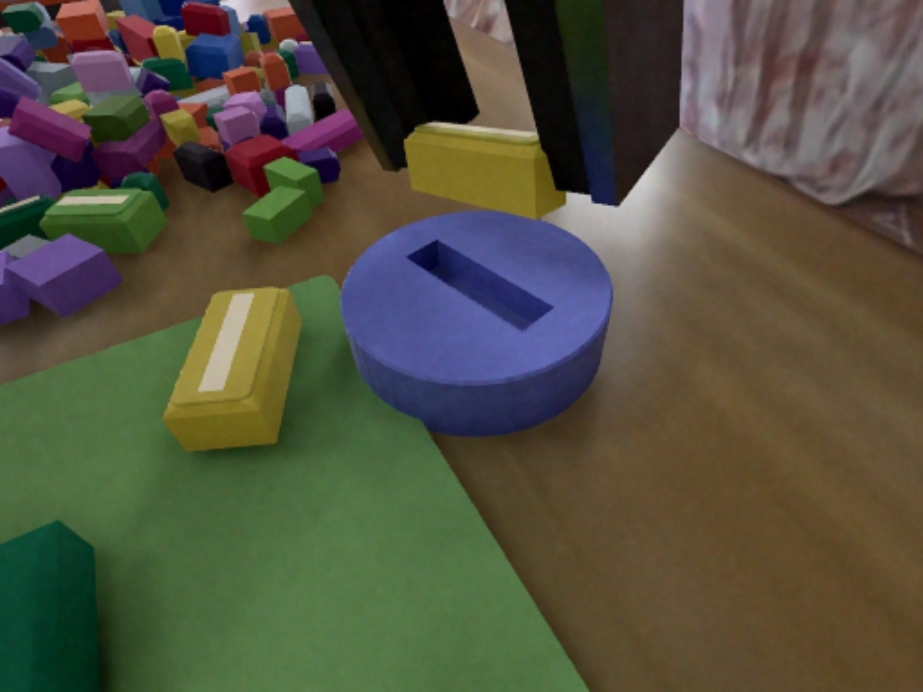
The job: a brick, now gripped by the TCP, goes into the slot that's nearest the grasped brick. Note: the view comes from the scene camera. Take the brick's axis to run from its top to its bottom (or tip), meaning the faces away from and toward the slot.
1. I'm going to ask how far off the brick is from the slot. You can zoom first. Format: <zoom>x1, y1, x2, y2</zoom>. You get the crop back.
<zoom>320, 90, 660, 430</zoom>
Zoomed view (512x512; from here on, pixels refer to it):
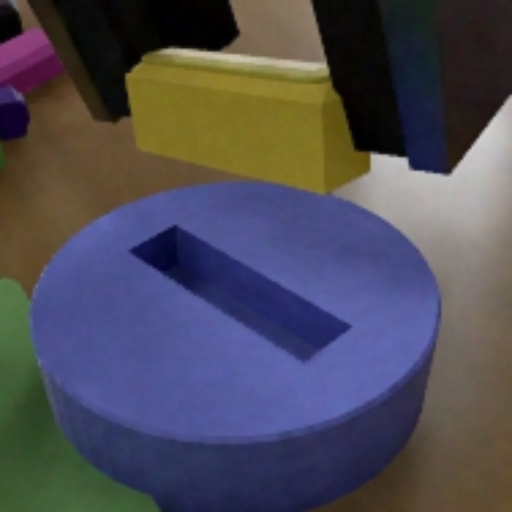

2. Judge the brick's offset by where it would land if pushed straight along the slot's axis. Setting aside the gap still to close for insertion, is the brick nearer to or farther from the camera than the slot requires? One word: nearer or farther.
farther

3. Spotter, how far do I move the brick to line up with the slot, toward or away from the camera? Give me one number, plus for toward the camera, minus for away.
+5.0 mm

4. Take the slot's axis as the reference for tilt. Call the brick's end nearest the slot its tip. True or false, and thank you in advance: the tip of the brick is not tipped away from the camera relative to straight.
True

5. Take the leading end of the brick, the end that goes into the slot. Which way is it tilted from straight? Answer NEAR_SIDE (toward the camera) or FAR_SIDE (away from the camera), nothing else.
NEAR_SIDE

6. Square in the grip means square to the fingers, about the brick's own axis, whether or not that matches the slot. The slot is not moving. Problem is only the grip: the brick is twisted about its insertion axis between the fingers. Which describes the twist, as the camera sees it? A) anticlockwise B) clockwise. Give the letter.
B

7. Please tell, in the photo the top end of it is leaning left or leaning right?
left

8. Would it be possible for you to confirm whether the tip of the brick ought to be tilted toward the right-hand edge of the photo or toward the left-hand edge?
It ought to be tilted toward the left-hand edge.
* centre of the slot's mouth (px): (232, 286)
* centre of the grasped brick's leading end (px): (243, 159)
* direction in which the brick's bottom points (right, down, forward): [0.11, 0.82, 0.56]
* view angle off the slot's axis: 52°

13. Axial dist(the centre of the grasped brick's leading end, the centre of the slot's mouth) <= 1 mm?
no
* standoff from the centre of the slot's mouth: 15.6 mm
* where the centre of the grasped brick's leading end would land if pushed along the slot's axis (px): (245, 263)
